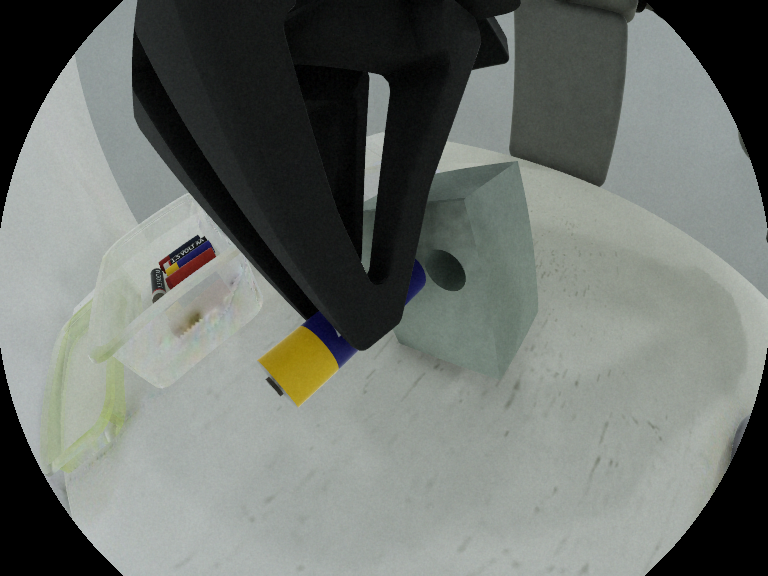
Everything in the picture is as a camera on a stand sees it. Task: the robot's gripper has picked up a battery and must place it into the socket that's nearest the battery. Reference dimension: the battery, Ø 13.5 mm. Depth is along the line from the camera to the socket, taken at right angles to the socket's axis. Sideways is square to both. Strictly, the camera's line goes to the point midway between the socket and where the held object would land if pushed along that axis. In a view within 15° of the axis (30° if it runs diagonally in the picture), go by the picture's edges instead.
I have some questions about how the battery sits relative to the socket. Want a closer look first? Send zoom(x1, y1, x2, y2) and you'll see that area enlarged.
zoom(280, 150, 570, 440)
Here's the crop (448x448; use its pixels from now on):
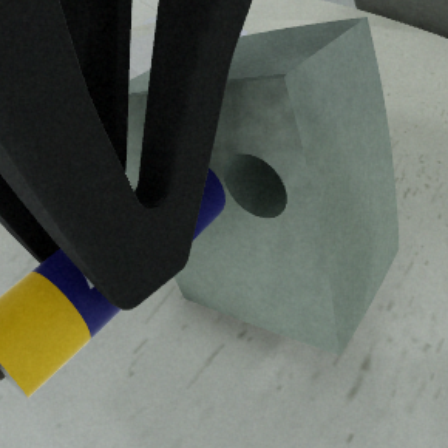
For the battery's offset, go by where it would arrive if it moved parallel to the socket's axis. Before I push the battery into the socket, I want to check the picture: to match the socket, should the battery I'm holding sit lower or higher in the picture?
lower
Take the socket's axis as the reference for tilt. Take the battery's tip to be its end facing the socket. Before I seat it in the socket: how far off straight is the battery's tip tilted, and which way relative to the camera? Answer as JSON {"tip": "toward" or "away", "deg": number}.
{"tip": "away", "deg": 5.7}
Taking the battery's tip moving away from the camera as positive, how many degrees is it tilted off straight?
5.7°
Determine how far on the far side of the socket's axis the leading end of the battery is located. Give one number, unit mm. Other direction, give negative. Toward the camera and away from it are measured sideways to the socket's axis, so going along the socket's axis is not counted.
4.8
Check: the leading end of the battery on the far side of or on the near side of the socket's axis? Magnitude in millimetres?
4.8 mm to the far side
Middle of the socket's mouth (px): (254, 187)
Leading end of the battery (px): (196, 187)
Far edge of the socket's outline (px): (235, 201)
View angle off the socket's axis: 48.9°
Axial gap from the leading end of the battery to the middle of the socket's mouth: 6.9 mm
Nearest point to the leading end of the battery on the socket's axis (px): (233, 206)
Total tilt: 5.8°
